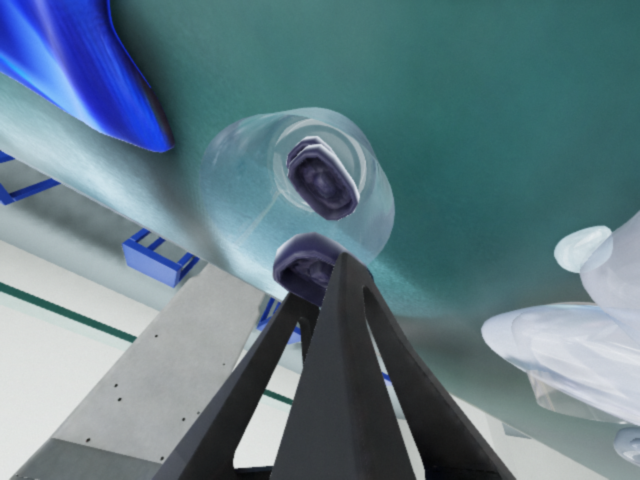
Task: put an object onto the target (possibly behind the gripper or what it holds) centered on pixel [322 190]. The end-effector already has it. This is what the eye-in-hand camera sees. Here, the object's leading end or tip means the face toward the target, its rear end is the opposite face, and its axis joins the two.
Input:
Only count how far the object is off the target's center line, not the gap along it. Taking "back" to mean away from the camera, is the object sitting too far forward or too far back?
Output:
too far back

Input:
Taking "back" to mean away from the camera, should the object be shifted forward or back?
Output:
forward

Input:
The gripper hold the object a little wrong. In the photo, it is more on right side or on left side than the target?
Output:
Right side

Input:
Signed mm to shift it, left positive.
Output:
16.1 mm

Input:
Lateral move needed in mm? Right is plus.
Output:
-16.1 mm

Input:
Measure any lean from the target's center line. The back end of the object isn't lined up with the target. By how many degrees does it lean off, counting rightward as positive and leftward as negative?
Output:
+11.5°

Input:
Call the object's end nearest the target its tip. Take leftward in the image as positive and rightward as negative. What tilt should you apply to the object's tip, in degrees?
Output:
-11.5°
